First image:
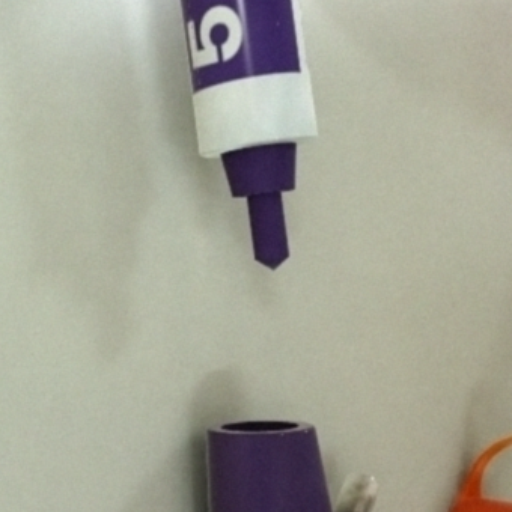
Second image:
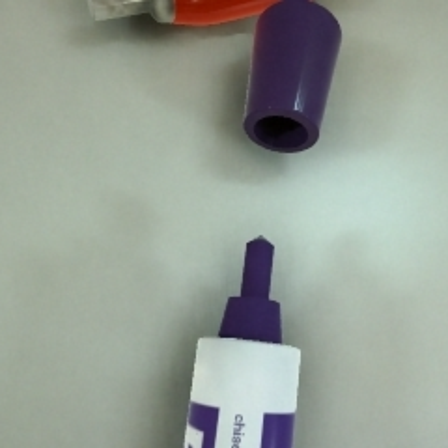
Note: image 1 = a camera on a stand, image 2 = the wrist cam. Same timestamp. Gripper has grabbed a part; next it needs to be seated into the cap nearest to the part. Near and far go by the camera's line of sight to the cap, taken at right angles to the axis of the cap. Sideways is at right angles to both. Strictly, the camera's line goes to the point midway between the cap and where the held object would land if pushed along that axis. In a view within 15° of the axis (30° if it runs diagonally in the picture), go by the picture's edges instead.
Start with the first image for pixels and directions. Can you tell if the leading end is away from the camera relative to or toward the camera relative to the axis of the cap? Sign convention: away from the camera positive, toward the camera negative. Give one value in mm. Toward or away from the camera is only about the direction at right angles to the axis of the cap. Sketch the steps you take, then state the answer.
The first image: leading end at (273, 270), cap at (259, 426)
The second image: leading end at (261, 234), cap at (280, 133)
Let g be the gap along the axis, d the offset away from the first image's camera, and s the offset to the right in the first image
s ≈ 4.8 mm
In the first image it looks 23.2 mm out along the axis: 0.99 g + 0.14 d = 23.2
In the second image it looks -0.2 mm across the axis (right is positive): -0.97 d - 0.23 s = -0.2
Solving: g = 23.6 mm, d = -0.9 mm
So: -0.9

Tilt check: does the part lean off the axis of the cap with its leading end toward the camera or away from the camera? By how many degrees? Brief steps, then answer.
If it were straight, the part would be seen about 91° from end-on
It's seen about 88° from end-on
Its rear end leans 91 - 88 = 3° toward the camera, so its leading end points away from the camera
So: away, 3°

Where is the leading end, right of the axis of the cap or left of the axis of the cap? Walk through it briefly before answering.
Leading end at (273, 270), cap at (259, 426)
Gap along the axis ≈ 23.6 mm
Pushed straight in, it lands at (293, 426)
Its miss has a component of 34.0 px right
Scale that way ≈ 7.13 px/mm
Offset = 34.0 / 7.13 = 4.8 mm
So: right

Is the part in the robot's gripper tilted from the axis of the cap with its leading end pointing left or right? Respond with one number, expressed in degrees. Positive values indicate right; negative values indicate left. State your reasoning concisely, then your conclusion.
Leading end at (273, 270)
30 mm back along its center line: (248, 79)
If it were straight, that would be at (250, 81)
The difference has a component of 1.7 px left
At about 6.98 px/mm, that's 1.7 / 6.98 = 0.2 mm
Its rear end leans asin(0.2 / 30) = 0° that way
So: 0
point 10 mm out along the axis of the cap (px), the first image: (251, 361)
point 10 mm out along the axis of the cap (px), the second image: (272, 177)
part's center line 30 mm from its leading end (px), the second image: (242, 412)
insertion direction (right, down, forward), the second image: [0.17, -0.96, 0.23]
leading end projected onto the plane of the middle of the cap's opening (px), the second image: (282, 118)
